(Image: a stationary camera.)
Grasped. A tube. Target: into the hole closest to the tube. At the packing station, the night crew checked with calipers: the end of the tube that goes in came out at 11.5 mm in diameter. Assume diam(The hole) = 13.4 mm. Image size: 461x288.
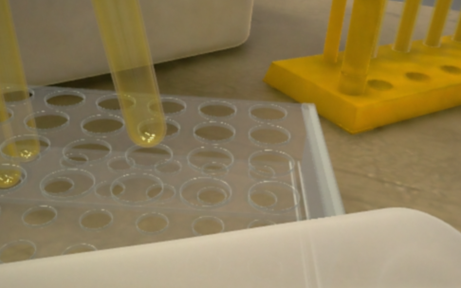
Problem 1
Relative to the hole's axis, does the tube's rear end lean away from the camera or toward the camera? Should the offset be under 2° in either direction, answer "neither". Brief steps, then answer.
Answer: If it were straight, the tube would be seen about 61° from end-on
It's seen about 65° from end-on
Its rear end leans 65 - 61 = 4° away from the camera, so its leading end points toward the camera
So: away

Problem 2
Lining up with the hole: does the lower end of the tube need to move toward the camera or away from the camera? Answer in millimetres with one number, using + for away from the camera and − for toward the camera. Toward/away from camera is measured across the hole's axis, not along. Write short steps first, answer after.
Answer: Leading end at (151, 145), hole at (149, 153)
Gap along the axis ≈ 3.0 mm
Pushed straight in, it lands at (151, 153)
Its miss has a component of 0.0 px away from the camera
Scale that way ≈ 1.64 px/mm
Offset = 0.0 / 1.64 = 0.0 mm
So: 0.0

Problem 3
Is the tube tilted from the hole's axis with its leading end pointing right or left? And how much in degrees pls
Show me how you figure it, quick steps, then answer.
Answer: Leading end at (151, 145)
30 mm back along its center line: (126, 45)
If it were straight, that would be at (146, 45)
The difference has a component of 20.6 px left
At about 3.85 px/mm, that's 20.6 / 3.85 = 5.4 mm
Its rear end leans asin(5.4 / 30) = 10° that way, so its leading end points right
So: 10° right

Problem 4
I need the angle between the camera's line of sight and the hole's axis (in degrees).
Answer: 60

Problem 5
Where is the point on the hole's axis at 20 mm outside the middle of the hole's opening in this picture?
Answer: (146, 91)
